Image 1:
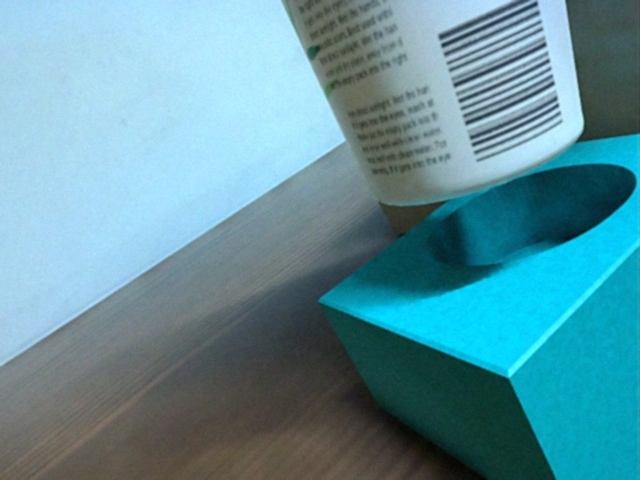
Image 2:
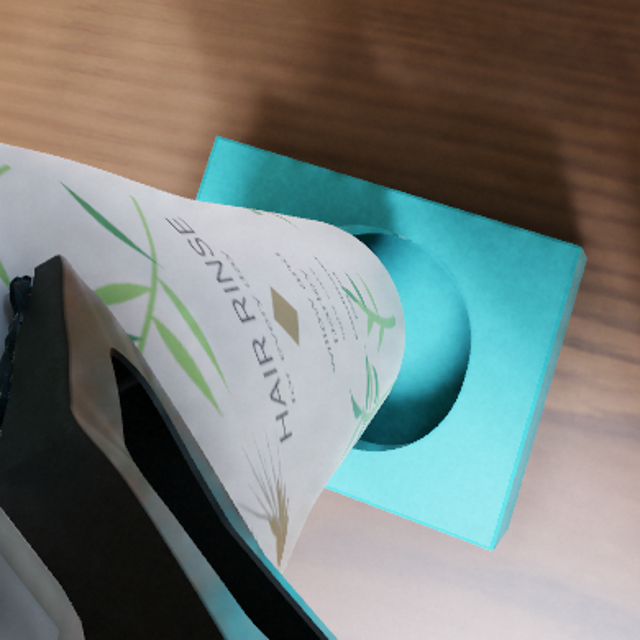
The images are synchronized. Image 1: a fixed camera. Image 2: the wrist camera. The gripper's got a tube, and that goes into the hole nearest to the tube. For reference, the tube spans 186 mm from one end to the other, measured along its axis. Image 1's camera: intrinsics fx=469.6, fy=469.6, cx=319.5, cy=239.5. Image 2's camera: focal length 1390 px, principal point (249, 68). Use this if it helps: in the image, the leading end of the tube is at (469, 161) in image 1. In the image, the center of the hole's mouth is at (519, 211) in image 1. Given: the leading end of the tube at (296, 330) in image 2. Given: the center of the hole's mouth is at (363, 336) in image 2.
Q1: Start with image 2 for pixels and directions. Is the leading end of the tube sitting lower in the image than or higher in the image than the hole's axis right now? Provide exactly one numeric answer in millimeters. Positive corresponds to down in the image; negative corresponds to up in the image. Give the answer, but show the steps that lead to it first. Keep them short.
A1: Leading end at (296, 330), hole at (363, 336)
Gap along the axis ≈ 20.6 mm
Pushed straight in, it lands at (316, 331)
Its miss has a component of 5.1 px up in the image
Scale that way ≈ 4.36 px/mm
Offset = 5.1 / 4.36 = 1.2 mm
=> -1.2

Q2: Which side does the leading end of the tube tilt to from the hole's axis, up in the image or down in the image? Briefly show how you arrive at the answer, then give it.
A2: Leading end at (296, 330)
50 mm back along its center line: (247, 347)
If it were straight, that would be at (235, 325)
The difference has a component of 21.8 px down in the image
At about 5.46 px/mm, that's 21.8 / 5.46 = 4.0 mm
Its back end leans asin(4.0 / 50) = 5° that way, so its leading end points up in the image
=> up

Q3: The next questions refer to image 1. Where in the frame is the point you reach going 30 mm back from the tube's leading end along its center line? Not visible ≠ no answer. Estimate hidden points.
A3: (429, 34)

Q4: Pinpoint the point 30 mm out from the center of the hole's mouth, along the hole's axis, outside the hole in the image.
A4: (477, 106)

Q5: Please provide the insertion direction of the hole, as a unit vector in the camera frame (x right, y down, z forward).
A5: [0.47, 0.84, 0.28]

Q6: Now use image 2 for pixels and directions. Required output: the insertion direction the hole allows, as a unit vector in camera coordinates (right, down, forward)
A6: [0.26, 0.19, 0.95]

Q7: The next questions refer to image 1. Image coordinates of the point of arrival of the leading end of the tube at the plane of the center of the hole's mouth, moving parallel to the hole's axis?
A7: (500, 234)

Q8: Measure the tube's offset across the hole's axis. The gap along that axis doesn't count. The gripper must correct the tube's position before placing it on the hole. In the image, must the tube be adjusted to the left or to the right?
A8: To the right

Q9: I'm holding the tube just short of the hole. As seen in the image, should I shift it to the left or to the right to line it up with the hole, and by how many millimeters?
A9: To the right, 6.4 mm
